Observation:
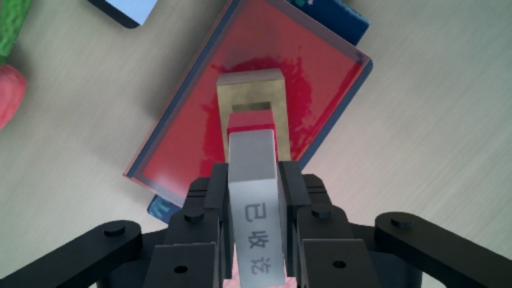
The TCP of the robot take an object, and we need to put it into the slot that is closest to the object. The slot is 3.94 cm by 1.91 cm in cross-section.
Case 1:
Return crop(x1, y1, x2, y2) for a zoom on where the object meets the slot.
crop(130, 18, 400, 288)
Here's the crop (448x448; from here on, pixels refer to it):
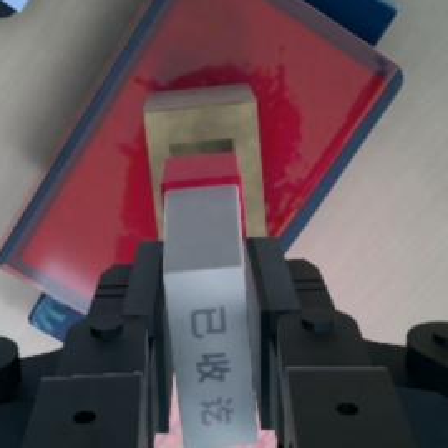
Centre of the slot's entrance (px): (206, 209)
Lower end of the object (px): (207, 227)
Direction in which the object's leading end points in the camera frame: [-0.02, -0.33, 0.95]
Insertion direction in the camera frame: [-0.02, -0.30, 0.95]
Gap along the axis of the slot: 28.5 mm
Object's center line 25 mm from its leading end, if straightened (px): (209, 265)
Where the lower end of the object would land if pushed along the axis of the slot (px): (205, 195)
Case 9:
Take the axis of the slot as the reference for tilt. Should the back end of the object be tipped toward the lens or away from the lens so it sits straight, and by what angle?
Toward the lens, 2°
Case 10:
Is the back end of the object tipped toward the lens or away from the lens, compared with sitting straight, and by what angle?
Away from the lens, 2°
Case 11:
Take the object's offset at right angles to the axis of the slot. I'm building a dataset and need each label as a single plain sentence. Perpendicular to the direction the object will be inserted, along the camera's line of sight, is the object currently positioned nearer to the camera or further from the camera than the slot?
It is positioned nearer to the camera.
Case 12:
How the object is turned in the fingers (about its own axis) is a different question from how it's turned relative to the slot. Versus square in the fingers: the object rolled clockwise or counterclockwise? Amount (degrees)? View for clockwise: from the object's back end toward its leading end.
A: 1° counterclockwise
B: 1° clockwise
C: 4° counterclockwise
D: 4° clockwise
C
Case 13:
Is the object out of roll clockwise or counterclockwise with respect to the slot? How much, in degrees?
0°
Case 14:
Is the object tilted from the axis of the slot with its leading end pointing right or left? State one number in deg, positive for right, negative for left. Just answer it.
0
